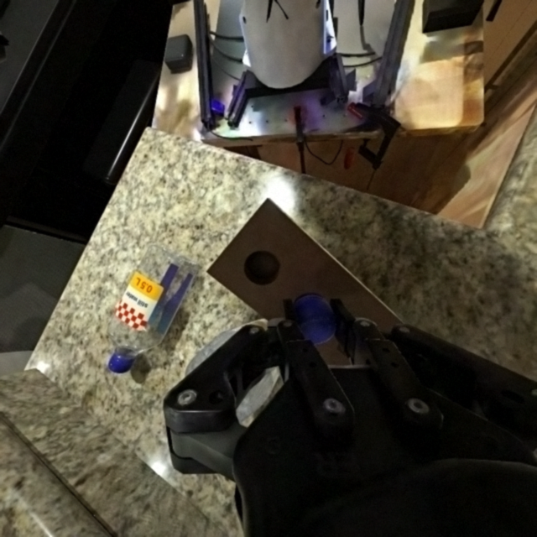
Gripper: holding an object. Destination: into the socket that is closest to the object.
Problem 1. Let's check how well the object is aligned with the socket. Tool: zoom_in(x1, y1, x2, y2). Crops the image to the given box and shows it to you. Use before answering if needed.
zoom_in(260, 250, 380, 370)
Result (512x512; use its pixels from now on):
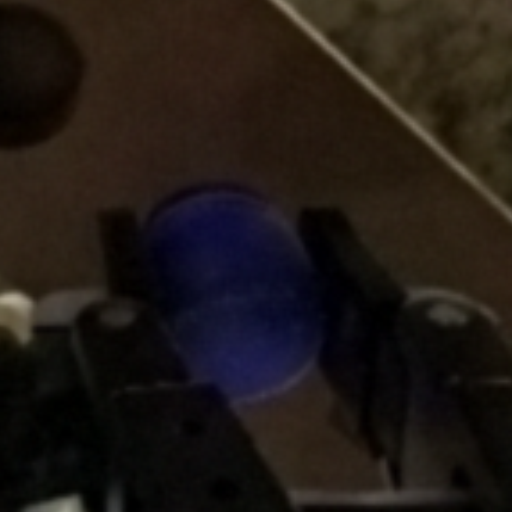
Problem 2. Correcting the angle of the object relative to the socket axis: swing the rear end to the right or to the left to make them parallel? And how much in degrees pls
0°
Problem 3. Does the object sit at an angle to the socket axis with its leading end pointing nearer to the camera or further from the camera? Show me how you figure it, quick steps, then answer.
If it were straight, the object would be seen about 30° from end-on
It's seen about 40° from end-on
Its rear end leans 40 - 30 = 10° further from the camera, so its leading end points nearer to the camera
Answer: nearer
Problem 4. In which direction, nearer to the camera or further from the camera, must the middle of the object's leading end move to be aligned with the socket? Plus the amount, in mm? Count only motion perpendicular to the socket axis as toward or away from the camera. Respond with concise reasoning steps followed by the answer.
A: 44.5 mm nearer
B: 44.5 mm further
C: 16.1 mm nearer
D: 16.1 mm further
Leading end at (213, 254), socket at (211, 249)
Gap along the axis ≈ 30.2 mm
Pushed straight in, it lands at (194, 184)
Its miss has a component of 67.8 px nearer to the camera
Scale that way ≈ 4.2 px/mm
Offset = 67.8 / 4.2 = 16.1 mm
Answer: D
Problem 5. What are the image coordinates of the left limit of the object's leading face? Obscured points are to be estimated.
(135, 272)
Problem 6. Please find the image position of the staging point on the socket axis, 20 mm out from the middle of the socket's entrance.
(225, 299)
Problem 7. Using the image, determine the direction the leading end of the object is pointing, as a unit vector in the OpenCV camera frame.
[0.00, -0.46, 0.89]
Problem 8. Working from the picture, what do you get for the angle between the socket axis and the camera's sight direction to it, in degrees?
30°
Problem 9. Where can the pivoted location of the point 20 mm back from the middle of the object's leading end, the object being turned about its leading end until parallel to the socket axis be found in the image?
(229, 315)
